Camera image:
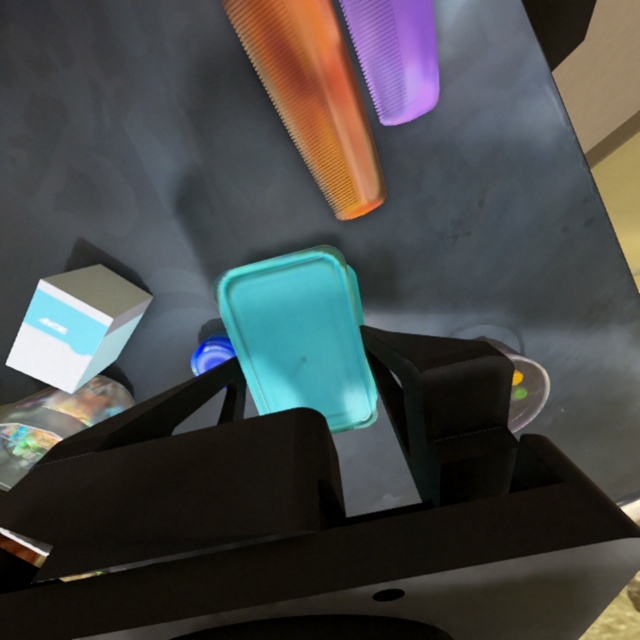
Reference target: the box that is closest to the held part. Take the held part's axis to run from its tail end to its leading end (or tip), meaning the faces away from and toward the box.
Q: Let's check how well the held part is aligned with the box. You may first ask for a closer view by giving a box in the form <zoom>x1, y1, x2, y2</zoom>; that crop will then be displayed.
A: <zoom>140, 180, 480, 520</zoom>
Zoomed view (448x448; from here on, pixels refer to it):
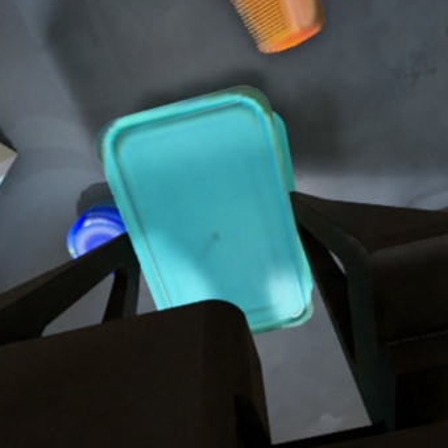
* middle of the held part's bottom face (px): [214, 228]
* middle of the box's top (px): [231, 231]
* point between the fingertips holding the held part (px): [212, 225]
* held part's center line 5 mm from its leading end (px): [213, 234]
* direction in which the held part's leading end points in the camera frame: [-0.02, -0.29, 0.96]
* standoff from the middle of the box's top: 14.1 mm
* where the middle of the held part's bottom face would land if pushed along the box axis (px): [215, 212]
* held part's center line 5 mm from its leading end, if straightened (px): [214, 235]

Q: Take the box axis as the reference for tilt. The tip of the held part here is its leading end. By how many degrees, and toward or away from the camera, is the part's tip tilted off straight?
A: 7.0 degrees, away from the camera.

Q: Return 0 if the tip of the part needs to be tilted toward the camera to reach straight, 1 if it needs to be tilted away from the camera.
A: 0

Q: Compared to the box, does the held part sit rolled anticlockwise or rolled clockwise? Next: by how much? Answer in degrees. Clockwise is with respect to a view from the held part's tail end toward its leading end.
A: 1.1 degrees anticlockwise

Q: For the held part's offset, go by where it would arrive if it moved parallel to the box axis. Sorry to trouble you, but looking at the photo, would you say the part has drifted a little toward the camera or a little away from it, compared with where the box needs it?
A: toward

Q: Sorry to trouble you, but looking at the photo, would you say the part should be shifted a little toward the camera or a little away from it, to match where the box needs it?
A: away

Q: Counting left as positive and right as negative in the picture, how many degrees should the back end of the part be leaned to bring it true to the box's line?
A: -1.8°

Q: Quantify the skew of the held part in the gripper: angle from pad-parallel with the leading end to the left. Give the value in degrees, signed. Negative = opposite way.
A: -0.1
